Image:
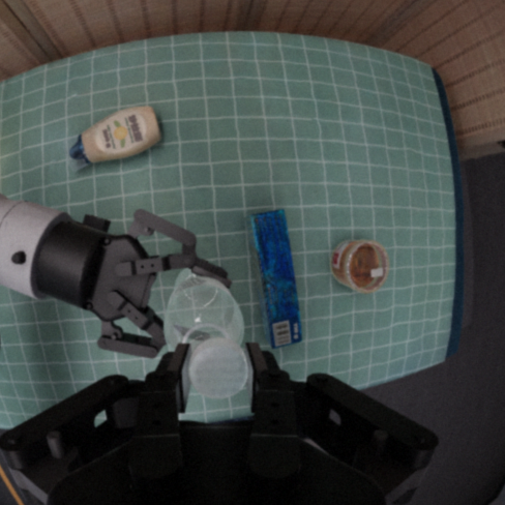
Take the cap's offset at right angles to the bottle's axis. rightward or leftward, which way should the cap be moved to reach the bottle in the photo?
leftward
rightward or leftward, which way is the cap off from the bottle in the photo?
rightward
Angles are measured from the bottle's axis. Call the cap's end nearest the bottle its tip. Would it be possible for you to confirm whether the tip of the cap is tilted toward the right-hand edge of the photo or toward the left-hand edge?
It is tilted toward the right-hand edge.
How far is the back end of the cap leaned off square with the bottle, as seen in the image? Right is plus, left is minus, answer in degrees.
-5°
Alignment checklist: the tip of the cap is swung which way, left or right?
right
